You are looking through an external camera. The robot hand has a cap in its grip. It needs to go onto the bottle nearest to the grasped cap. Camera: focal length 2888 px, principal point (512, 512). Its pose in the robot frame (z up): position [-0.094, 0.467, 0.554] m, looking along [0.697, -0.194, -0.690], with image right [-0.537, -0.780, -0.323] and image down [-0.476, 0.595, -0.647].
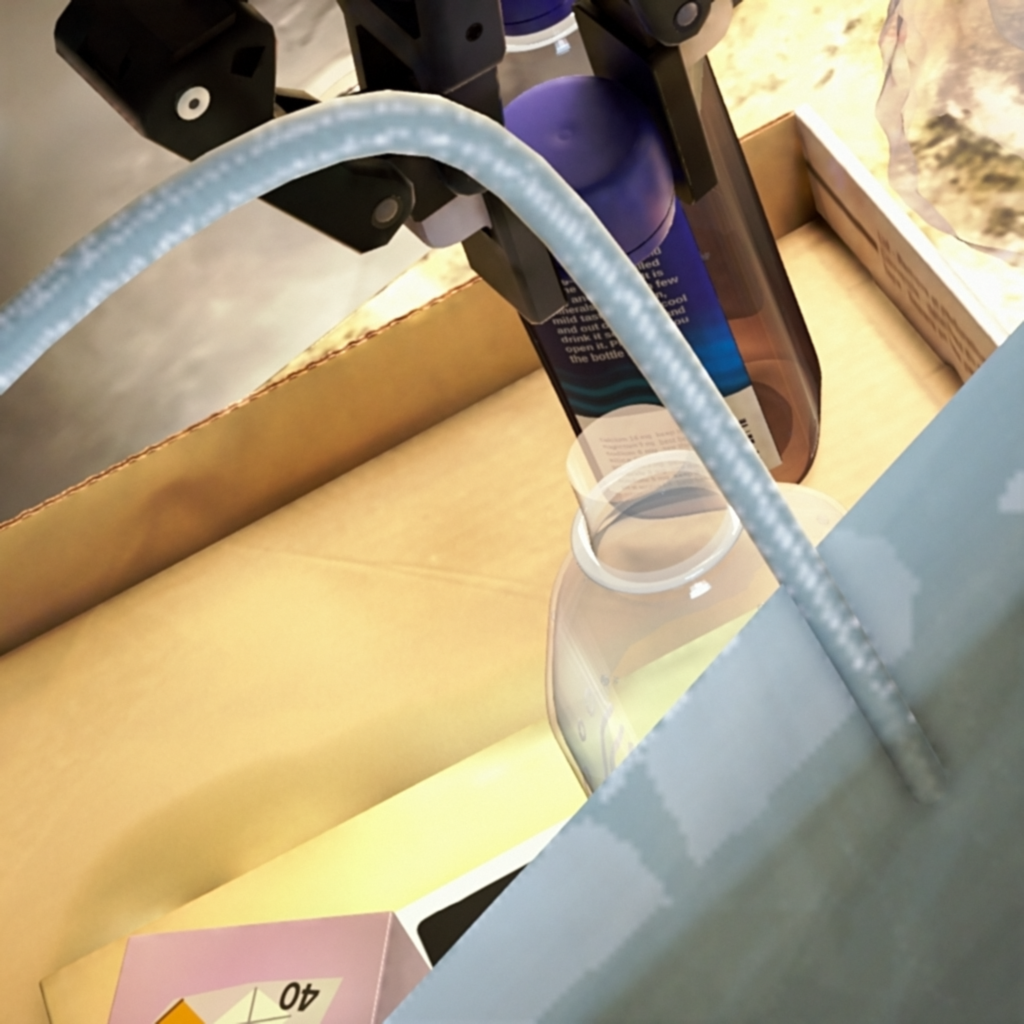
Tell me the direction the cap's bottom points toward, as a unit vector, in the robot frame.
[0.17, -0.01, -0.99]
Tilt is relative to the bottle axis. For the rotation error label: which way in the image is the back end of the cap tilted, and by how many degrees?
Right, 2.8°
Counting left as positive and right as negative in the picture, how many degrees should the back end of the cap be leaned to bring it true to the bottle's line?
2.8°
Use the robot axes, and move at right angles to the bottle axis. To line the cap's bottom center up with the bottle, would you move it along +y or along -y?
+y
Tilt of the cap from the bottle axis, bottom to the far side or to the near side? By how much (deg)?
9.2 degrees to the far side
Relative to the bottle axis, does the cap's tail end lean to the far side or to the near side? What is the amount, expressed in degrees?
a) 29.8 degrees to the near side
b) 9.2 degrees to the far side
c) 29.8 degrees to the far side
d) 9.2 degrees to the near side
d
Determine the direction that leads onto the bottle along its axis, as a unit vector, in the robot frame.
[0.00, 0.00, -1.00]
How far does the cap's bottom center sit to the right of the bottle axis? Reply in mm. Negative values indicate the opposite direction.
11
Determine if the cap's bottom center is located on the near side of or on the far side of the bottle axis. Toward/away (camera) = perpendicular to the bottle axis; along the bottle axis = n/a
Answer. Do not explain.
Far side
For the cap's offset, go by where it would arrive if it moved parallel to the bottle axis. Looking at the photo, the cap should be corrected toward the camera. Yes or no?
Yes
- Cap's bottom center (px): (593, 218)
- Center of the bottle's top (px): (628, 452)
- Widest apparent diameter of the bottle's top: 130 px
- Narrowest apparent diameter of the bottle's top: 89 px
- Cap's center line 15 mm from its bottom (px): (574, 161)
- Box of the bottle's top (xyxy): [565, 404, 690, 501]
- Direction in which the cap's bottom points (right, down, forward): [0.24, 0.55, 0.80]
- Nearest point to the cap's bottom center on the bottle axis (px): (562, 305)
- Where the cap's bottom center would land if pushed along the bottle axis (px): (655, 366)
